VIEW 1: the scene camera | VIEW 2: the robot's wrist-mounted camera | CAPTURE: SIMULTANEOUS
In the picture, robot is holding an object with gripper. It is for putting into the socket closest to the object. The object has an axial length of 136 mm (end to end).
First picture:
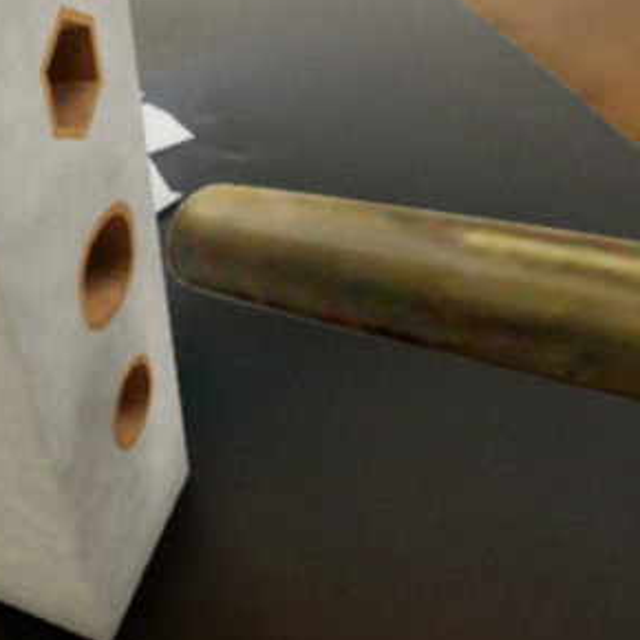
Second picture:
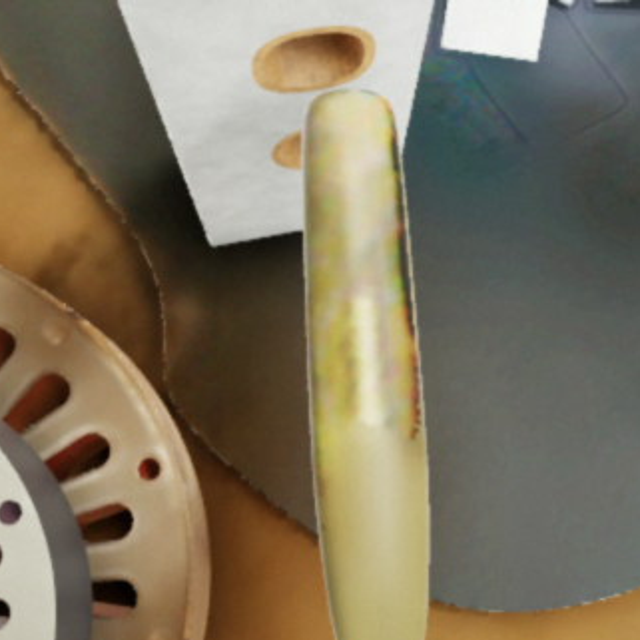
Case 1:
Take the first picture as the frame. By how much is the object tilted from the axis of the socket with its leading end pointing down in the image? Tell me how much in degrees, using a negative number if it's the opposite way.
-7
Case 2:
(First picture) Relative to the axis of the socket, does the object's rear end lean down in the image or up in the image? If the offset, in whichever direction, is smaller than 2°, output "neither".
down
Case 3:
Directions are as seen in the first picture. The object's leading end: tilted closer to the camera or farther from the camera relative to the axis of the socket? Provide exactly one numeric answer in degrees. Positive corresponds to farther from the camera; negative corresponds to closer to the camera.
7
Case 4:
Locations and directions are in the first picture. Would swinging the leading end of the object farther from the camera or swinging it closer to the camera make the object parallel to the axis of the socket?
closer
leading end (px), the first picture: [183, 231]
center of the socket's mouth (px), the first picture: [109, 266]
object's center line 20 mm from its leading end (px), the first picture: [369, 268]
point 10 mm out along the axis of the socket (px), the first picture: [188, 275]
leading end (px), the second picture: [348, 101]
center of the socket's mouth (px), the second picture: [314, 61]
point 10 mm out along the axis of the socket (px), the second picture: [330, 129]
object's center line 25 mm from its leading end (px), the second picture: [359, 292]
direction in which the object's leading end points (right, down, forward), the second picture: [-0.06, -0.99, 0.14]
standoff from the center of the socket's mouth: 8.9 mm
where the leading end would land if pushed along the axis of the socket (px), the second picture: [333, 39]
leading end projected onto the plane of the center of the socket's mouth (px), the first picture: [112, 226]
